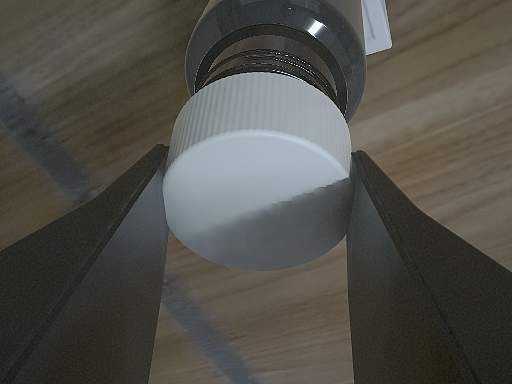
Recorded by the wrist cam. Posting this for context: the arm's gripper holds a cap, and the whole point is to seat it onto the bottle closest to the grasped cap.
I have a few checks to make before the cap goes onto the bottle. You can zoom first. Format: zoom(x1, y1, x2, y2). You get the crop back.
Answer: zoom(160, 0, 450, 290)
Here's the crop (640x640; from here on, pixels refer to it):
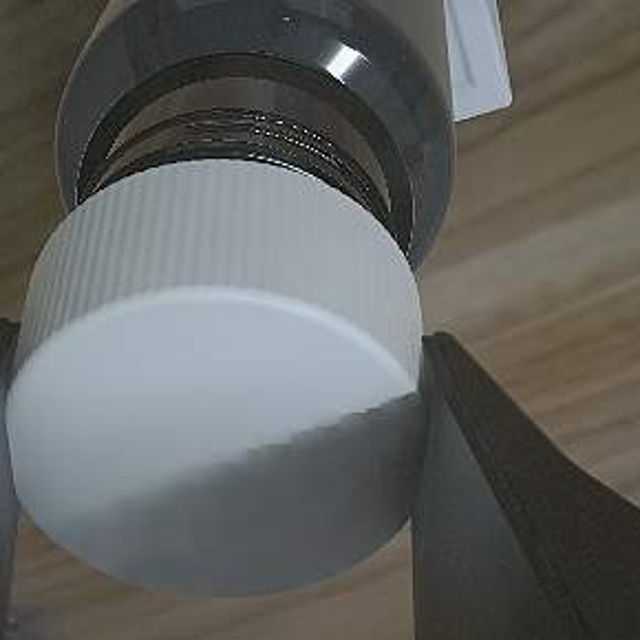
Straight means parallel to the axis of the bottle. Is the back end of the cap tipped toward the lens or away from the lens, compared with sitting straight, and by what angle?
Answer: Away from the lens, 6°
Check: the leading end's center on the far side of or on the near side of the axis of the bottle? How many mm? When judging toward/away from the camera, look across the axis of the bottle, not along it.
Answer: Near side, 0.2 mm
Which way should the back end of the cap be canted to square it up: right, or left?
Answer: It should be canted left.
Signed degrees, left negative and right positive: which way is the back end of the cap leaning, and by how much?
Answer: +5°
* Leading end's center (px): (222, 326)
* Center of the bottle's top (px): (224, 302)
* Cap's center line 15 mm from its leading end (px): (216, 436)
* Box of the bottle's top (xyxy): [59, 144, 395, 437]
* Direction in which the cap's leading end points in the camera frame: [0.04, -0.69, 0.72]
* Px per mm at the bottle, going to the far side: 8.7
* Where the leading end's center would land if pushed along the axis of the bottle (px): (228, 301)
